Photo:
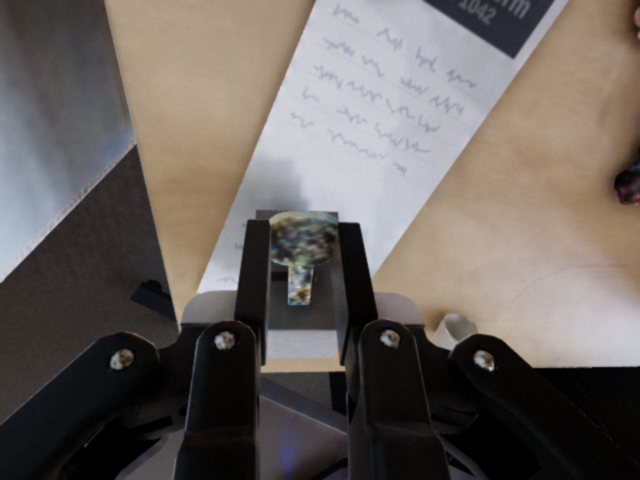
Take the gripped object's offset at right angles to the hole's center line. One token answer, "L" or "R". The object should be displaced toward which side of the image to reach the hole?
L
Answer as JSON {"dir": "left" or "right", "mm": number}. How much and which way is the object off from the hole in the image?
{"dir": "right", "mm": 4}
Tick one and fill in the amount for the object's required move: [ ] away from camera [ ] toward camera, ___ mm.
Away from camera, 11 mm
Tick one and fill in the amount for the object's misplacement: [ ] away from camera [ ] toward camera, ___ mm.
Toward camera, 11 mm
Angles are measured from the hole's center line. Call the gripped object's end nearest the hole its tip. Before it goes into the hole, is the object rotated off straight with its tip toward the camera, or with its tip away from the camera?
It's rotated with its tip toward the camera.
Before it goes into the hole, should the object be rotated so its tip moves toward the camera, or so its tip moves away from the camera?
It should be rotated so its tip moves away from the camera.
